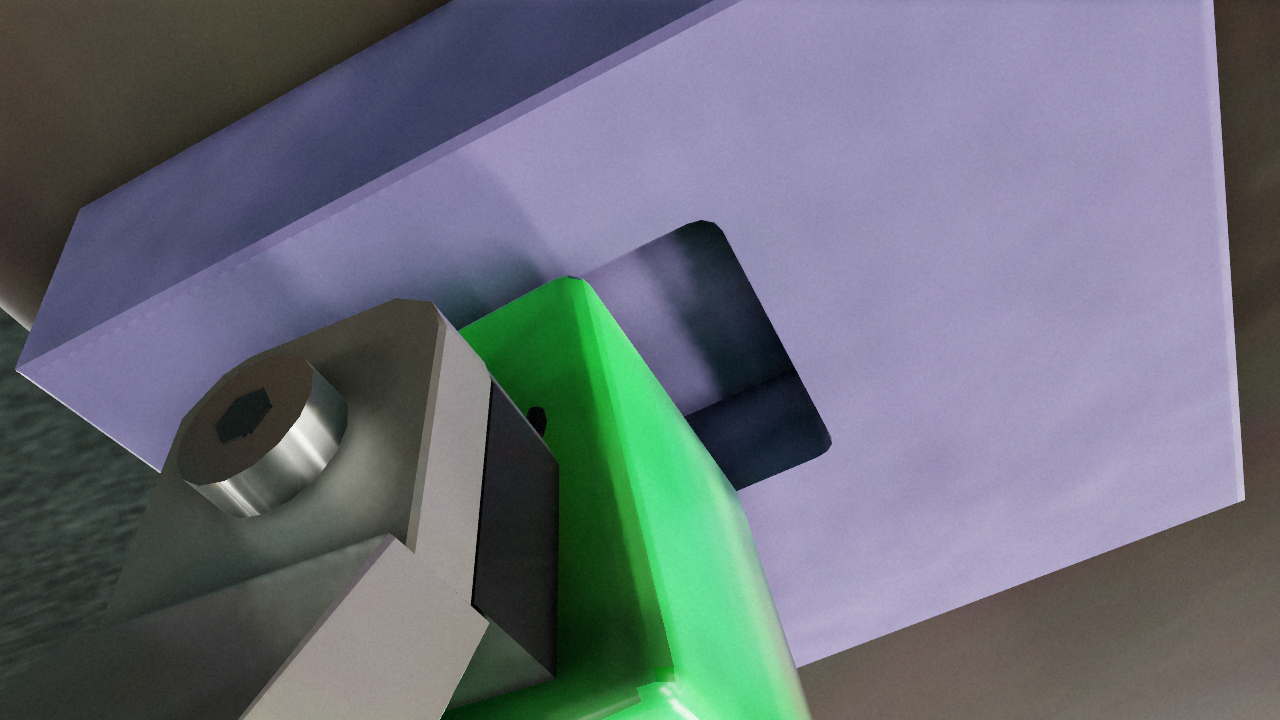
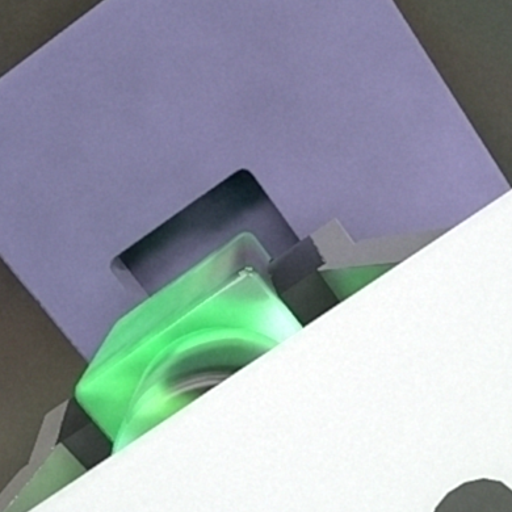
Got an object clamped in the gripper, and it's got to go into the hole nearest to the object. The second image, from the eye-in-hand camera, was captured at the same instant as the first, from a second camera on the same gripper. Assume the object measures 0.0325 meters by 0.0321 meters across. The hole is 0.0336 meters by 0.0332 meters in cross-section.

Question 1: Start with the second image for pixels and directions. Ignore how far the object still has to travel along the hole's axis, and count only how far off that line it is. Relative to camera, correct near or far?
Near

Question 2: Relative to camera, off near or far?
Far

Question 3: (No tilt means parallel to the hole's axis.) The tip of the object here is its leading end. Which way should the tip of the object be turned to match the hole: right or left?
Left

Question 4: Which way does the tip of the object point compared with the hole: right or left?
Right

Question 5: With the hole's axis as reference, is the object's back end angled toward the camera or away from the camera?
Toward

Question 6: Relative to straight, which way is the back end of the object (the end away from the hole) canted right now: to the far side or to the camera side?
Camera side

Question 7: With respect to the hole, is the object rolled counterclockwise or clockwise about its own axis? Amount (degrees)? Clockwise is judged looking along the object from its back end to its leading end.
Counterclockwise, 1 deg
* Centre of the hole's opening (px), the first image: [615, 419]
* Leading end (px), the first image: [503, 474]
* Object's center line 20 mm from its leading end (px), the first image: [527, 681]
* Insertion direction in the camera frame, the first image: [-0.15, -0.69, 0.71]
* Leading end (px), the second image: [230, 342]
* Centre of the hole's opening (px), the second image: [225, 281]
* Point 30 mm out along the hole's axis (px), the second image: [231, 328]
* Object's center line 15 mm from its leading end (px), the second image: [228, 368]
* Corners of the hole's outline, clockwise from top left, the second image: [105, 263], [245, 162], [342, 299], [208, 393]
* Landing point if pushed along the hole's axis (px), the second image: [229, 332]
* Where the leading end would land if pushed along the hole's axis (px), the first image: [499, 423]

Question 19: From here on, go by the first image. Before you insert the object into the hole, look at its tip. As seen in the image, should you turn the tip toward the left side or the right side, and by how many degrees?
The right side, 2 degrees

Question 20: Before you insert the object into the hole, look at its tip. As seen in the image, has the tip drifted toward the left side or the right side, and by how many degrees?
The left side, 2 degrees
